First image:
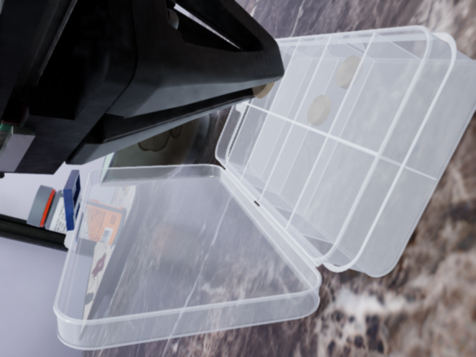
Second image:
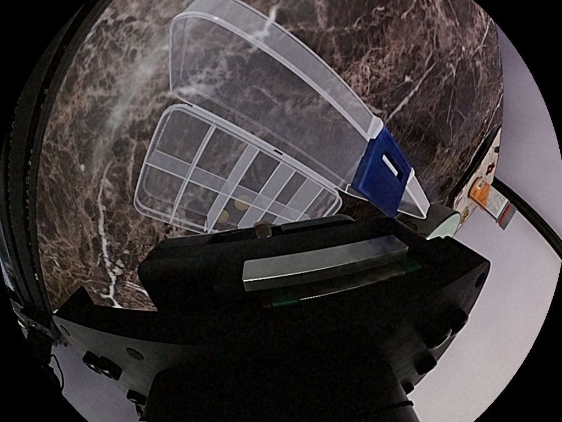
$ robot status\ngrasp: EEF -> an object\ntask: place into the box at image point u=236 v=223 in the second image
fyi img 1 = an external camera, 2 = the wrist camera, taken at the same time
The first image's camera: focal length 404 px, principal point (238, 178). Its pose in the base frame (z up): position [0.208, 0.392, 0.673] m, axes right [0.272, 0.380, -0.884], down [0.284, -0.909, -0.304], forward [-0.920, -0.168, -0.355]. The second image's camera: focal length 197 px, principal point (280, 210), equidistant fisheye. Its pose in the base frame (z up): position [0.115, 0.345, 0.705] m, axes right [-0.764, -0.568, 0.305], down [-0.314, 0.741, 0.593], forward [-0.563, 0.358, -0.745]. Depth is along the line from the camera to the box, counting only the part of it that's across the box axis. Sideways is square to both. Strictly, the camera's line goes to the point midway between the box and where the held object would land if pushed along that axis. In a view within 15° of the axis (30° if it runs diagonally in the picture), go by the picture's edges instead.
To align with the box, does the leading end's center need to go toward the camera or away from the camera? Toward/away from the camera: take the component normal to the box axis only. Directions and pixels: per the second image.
Toward
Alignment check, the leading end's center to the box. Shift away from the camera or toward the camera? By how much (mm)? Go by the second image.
Toward, 5.3 mm
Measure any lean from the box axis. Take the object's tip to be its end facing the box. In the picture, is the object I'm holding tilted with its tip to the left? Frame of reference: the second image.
No
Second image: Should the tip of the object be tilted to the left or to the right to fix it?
The tip should be tilted to the left.
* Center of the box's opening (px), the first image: (296, 77)
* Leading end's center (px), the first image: (268, 86)
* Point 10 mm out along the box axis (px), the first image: (273, 66)
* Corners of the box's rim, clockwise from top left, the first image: (300, 38), (329, 36), (293, 120), (269, 111)
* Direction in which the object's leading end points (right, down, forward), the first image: [0.79, 0.37, 0.49]
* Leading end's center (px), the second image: (262, 226)
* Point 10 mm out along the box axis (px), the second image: (238, 234)
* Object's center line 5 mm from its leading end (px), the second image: (262, 231)
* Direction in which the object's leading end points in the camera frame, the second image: [-0.14, -0.63, 0.77]
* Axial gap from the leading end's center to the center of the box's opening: 3.5 mm
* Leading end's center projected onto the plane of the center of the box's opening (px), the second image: (260, 222)
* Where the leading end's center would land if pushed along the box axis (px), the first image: (276, 90)
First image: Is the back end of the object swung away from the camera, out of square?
No
